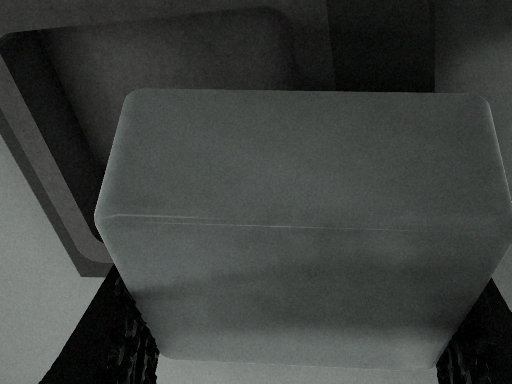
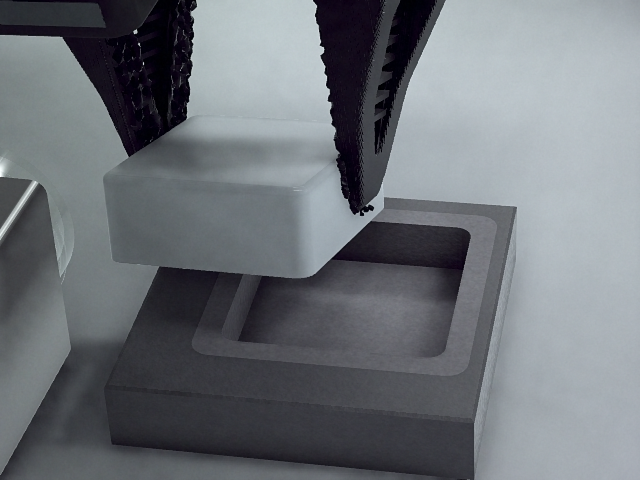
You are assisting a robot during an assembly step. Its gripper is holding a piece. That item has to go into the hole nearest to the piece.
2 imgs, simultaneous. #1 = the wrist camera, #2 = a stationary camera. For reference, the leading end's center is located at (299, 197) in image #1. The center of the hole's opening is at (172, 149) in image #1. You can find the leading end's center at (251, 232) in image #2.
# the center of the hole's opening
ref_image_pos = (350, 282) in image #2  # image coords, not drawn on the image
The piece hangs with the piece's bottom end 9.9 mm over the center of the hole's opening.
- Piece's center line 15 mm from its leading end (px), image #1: (298, 264)
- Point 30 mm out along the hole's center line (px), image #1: (124, 249)
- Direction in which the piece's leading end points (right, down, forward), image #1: [0.06, -0.82, 0.57]
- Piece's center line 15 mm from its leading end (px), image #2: (246, 181)
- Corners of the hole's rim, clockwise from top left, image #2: (267, 213), (472, 228), (443, 359), (217, 339)
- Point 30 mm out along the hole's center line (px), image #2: (346, 190)
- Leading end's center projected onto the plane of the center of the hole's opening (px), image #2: (253, 261)
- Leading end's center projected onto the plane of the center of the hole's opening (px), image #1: (305, 166)

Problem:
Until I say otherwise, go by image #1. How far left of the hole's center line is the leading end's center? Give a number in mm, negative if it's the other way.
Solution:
-28.2

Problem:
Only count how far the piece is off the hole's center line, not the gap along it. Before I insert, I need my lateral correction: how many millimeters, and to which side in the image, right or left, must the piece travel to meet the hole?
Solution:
28.2 mm, left

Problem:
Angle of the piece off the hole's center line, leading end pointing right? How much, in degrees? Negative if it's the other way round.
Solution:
-10

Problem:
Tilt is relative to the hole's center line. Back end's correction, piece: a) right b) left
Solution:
b

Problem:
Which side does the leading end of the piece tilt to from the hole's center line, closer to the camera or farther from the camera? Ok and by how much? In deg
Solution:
11° closer

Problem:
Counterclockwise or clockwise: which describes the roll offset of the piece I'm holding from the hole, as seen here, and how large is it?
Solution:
Clockwise, 10°.

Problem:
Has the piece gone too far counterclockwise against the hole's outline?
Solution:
No

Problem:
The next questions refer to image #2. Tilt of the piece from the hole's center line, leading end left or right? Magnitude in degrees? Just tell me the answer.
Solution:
1° right
